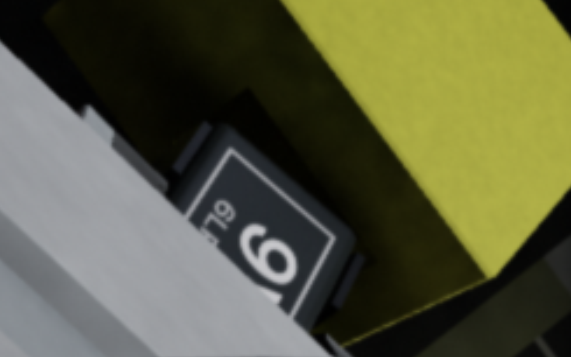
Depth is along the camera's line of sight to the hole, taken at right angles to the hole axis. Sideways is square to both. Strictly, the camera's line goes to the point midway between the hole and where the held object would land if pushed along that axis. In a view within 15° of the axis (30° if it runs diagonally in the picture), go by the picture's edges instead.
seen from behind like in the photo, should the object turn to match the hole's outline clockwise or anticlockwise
clockwise
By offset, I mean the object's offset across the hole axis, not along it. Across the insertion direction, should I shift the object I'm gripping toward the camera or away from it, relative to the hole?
I should shift it away from the camera.
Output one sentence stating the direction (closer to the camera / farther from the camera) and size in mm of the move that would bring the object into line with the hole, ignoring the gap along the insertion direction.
Move it 3 mm farther from the camera.
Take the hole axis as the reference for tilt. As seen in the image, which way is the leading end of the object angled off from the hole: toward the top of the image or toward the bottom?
top
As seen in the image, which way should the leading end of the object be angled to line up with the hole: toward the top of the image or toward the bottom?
bottom
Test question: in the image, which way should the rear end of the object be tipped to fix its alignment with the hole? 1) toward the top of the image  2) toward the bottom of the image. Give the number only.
1
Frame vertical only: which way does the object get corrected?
Toward the bottom
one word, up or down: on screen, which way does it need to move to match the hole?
down
